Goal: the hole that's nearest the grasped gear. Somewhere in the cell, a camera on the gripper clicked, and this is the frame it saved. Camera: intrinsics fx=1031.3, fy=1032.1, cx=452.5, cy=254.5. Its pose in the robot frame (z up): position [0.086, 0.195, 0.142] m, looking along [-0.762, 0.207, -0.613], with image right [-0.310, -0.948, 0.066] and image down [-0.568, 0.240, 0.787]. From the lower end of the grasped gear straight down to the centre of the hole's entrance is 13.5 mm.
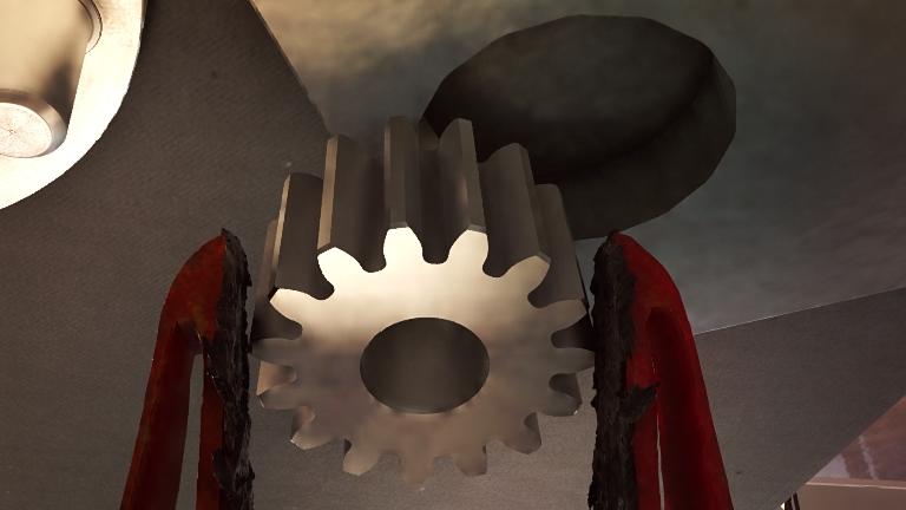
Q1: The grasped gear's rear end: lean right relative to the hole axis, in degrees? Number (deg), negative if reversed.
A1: 1

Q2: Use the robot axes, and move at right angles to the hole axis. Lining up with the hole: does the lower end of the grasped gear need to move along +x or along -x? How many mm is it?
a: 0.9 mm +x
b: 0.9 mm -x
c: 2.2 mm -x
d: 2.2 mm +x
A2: c

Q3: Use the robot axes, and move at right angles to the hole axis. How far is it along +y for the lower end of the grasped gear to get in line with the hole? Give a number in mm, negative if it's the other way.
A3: -24.1

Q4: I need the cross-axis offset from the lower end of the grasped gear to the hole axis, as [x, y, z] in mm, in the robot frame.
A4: [-2.2, -24.1, 0.0]

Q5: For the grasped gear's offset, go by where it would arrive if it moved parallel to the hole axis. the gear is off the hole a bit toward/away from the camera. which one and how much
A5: away, 2.6 mm

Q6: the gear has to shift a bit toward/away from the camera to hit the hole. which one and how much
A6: toward, 2.6 mm

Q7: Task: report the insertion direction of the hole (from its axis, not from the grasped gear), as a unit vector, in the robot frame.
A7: [0.00, 0.00, -1.00]

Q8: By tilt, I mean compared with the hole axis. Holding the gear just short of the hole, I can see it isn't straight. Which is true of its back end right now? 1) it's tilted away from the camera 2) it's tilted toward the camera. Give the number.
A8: 2

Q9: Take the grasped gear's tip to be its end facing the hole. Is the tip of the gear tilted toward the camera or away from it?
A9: away
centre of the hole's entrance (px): (576, 142)
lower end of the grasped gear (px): (419, 246)
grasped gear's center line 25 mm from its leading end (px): (424, 366)
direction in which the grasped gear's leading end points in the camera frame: [-0.05, -0.59, 0.81]
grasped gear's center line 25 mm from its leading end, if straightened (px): (428, 401)
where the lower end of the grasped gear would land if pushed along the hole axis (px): (415, 175)
